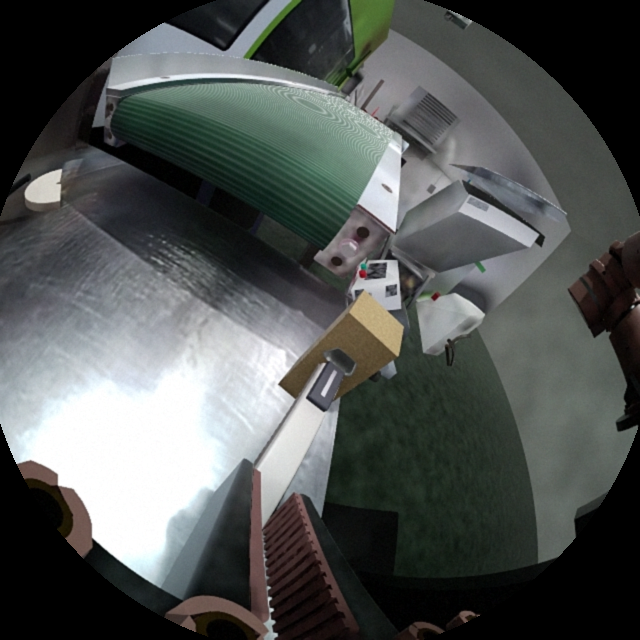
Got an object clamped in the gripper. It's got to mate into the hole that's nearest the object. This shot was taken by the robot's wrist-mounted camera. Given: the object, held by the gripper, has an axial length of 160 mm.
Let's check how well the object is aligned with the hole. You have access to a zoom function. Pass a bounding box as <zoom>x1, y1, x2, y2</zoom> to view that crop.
<zoom>260, 310, 410, 460</zoom>
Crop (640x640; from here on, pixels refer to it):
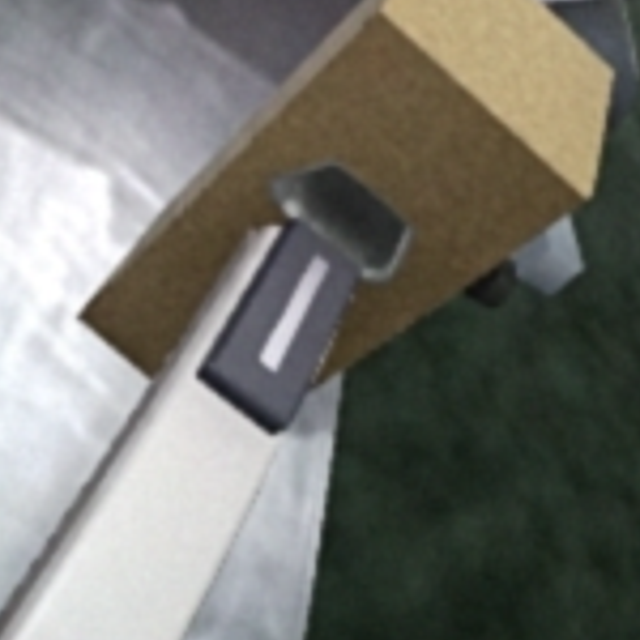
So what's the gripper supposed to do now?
Move the object 1.6 mm right and 5.1 mm to the near side. Then push it straight in.
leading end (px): [310, 255]
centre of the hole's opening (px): [345, 219]
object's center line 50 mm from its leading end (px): [137, 566]
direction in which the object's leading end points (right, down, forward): [0.37, -0.46, 0.80]
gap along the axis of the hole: 4.0 mm
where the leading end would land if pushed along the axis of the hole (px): [320, 237]
